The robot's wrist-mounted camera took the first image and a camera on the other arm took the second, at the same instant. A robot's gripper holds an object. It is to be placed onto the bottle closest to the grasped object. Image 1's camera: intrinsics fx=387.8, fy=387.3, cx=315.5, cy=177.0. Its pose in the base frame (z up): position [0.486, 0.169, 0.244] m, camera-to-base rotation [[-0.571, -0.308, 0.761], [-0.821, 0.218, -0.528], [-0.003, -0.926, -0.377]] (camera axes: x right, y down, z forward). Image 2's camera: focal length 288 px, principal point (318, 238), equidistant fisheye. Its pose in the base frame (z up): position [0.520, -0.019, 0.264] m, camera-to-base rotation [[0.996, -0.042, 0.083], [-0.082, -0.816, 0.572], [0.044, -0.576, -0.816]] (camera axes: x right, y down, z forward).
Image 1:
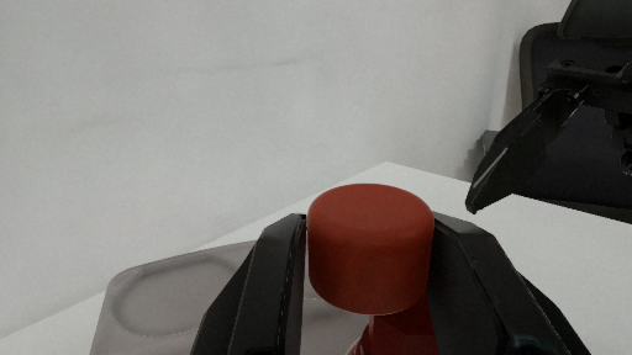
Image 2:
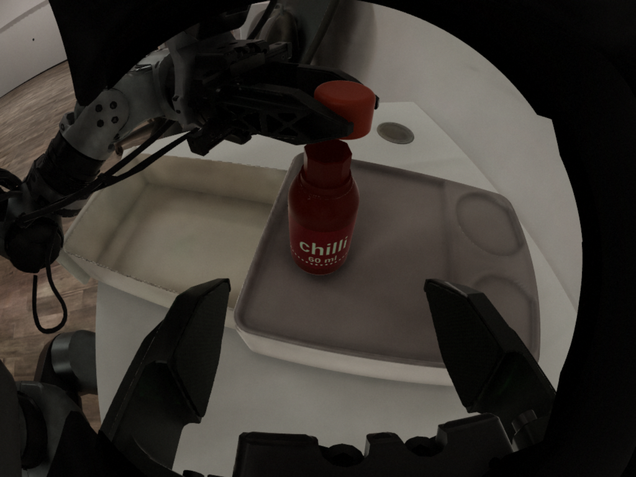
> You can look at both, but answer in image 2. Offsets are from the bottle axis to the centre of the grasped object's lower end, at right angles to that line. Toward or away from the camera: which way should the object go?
Toward the camera
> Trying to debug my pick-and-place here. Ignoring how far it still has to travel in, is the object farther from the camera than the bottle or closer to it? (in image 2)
Farther
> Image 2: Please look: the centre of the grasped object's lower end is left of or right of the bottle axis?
Right
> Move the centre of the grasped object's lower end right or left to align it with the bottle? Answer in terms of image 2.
Left
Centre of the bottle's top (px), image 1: (416, 302)
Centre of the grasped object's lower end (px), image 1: (366, 274)
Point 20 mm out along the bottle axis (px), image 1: (423, 237)
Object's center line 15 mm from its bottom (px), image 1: (369, 224)
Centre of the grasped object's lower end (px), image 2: (342, 124)
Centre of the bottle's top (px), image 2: (328, 150)
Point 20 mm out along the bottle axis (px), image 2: (331, 117)
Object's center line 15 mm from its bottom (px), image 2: (344, 99)
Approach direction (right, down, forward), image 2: [-0.04, 0.58, 0.82]
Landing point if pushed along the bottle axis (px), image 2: (340, 138)
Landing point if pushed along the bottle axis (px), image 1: (365, 301)
